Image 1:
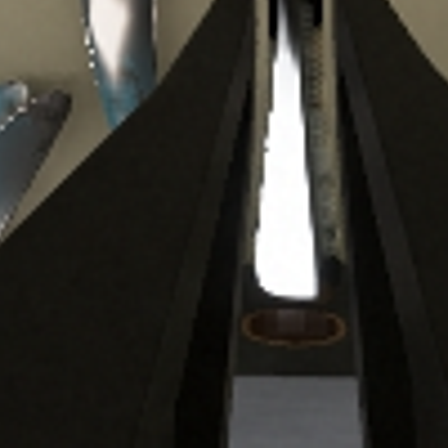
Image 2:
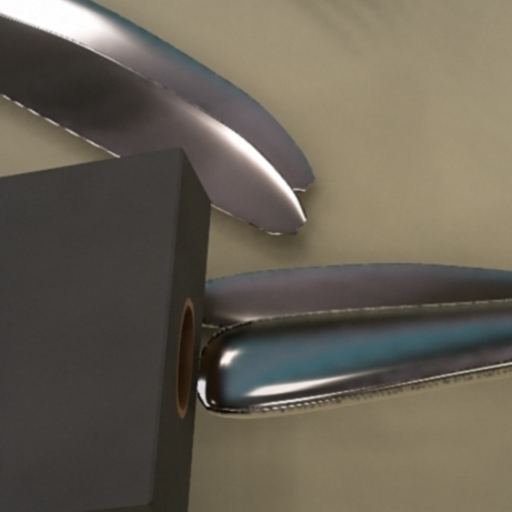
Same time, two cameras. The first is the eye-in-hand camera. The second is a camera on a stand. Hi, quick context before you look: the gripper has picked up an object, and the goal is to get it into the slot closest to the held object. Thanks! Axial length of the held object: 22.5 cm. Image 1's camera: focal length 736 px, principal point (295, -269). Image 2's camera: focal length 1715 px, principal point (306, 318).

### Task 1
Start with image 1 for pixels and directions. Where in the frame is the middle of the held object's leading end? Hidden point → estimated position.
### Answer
(296, 300)
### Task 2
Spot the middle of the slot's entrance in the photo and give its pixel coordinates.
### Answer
(293, 326)
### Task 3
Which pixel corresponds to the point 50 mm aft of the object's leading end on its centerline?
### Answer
(295, 180)
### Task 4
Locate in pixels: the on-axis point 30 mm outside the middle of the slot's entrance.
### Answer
(290, 262)
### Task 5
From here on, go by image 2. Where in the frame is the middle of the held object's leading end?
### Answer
(200, 374)
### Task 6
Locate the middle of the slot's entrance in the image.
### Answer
(185, 356)
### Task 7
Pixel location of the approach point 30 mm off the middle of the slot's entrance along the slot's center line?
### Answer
(368, 331)
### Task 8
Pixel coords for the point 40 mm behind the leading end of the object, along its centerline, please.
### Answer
(444, 345)
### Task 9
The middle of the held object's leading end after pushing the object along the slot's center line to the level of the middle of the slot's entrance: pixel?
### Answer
(194, 374)
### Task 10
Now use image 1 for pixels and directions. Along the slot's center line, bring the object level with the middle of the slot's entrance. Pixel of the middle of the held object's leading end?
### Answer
(296, 302)
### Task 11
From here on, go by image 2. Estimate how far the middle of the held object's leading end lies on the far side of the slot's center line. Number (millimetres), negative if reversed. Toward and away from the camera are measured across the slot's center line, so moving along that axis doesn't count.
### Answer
3.3
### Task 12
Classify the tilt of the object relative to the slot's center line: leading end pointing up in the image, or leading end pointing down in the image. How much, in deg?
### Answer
Up, 1 degree
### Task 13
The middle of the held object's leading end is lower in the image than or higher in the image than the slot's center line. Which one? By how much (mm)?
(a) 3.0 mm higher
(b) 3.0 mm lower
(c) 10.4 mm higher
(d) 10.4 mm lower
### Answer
b
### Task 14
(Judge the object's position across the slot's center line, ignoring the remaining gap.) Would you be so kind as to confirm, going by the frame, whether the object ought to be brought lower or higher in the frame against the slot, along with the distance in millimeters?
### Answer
Higher, 3.0 mm
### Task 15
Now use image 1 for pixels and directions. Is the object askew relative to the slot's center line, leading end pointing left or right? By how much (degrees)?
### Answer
Left, 1 degree
